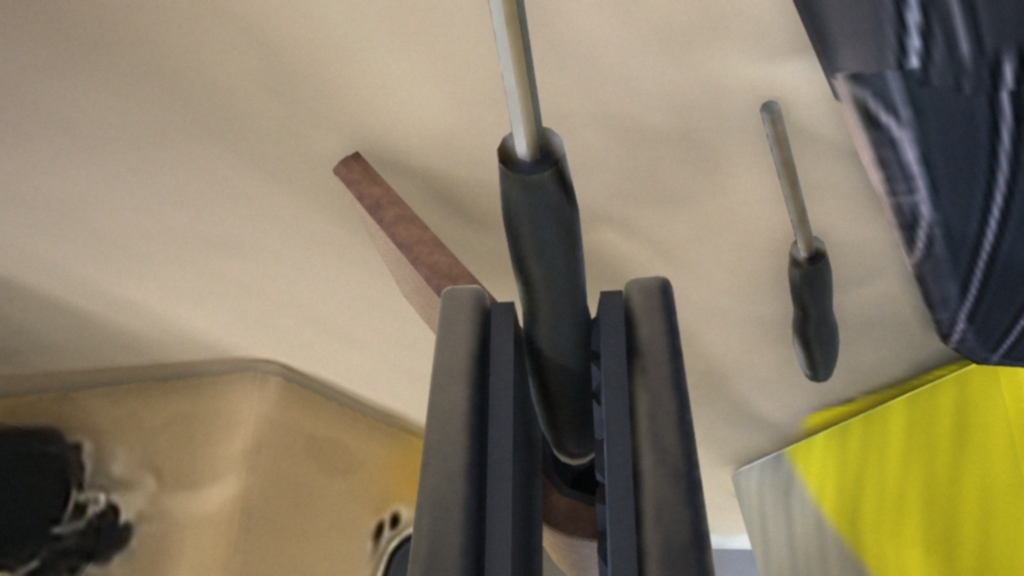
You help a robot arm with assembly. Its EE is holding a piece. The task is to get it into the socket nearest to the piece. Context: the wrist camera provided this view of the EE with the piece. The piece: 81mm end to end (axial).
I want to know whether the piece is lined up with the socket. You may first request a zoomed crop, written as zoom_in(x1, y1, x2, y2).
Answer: zoom_in(440, 286, 730, 576)
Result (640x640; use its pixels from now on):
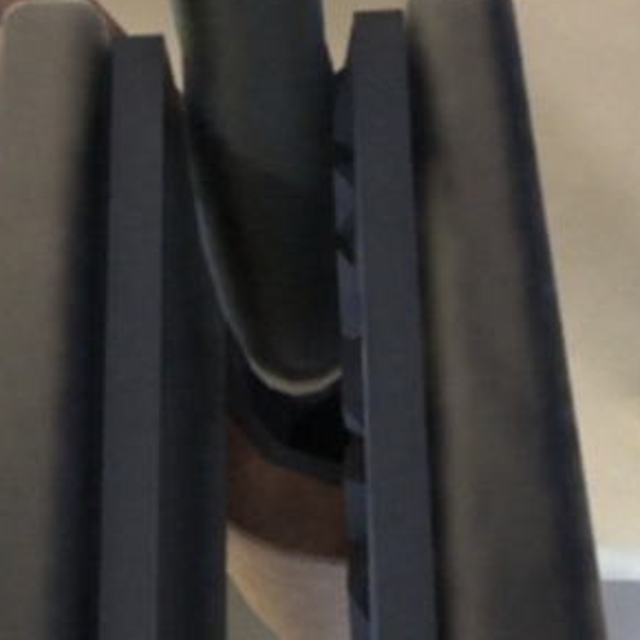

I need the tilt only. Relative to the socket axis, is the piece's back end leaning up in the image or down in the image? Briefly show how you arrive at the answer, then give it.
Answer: Leading end at (299, 347)
20 mm back along its center line: (265, 131)
If it were straight, that would be at (269, 226)
The difference has a component of 98.1 px up in the image
At about 23.37 px/mm, that's 98.1 / 23.37 = 4.2 mm
Its back end leans asin(4.2 / 20) = 12° that way, so its leading end points down in the image
Final answer: Up

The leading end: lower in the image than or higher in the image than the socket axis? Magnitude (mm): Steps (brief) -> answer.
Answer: Leading end at (299, 347), socket at (344, 349)
Gap along the axis ≈ 2.8 mm
Pushed straight in, it lands at (303, 361)
Its miss has a component of 10.7 px down in the image
Scale that way ≈ 19.91 px/mm
Offset = 10.7 / 19.91 = 0.5 mm
Final answer: Lower, 0.5 mm
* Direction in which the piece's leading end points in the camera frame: [0.12, 0.57, 0.82]
